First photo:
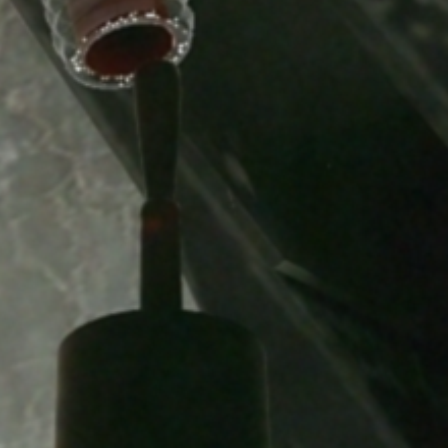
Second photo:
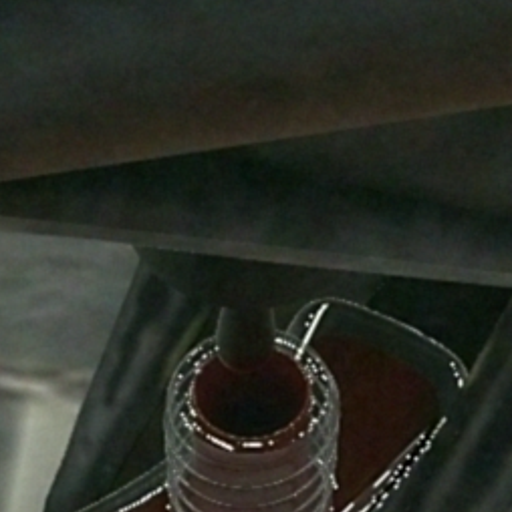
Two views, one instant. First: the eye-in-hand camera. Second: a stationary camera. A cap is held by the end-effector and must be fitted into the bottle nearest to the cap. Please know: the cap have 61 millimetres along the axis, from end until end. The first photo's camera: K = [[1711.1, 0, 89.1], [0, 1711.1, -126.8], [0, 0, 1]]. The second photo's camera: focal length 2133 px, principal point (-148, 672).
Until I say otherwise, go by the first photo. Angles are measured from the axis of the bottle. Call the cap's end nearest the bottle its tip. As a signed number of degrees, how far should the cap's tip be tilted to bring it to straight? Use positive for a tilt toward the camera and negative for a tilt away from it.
+3°

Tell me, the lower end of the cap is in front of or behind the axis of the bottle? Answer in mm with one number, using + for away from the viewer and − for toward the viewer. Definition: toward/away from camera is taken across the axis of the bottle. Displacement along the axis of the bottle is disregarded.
-0.1

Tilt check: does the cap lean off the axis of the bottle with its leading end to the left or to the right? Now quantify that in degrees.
12 deg right

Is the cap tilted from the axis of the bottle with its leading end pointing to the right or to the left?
Right

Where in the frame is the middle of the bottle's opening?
(129, 51)

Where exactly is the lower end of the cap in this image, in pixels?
(157, 66)

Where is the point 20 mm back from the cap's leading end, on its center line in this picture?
(158, 291)

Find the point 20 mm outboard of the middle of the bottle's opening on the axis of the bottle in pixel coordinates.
(185, 269)

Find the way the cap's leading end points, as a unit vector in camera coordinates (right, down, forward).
[0.02, -0.76, 0.65]

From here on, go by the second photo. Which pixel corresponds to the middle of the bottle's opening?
(251, 390)

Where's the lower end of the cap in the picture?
(244, 350)

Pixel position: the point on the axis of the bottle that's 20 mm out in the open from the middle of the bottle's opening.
(259, 207)

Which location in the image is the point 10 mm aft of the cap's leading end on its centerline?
(247, 291)

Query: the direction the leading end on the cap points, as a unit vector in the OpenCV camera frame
[0.16, 0.22, 0.96]

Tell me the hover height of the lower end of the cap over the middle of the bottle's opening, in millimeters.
2.2

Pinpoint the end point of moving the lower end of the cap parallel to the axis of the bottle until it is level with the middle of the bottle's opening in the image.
(244, 368)

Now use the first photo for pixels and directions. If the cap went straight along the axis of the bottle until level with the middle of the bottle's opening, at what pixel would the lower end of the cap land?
(151, 44)
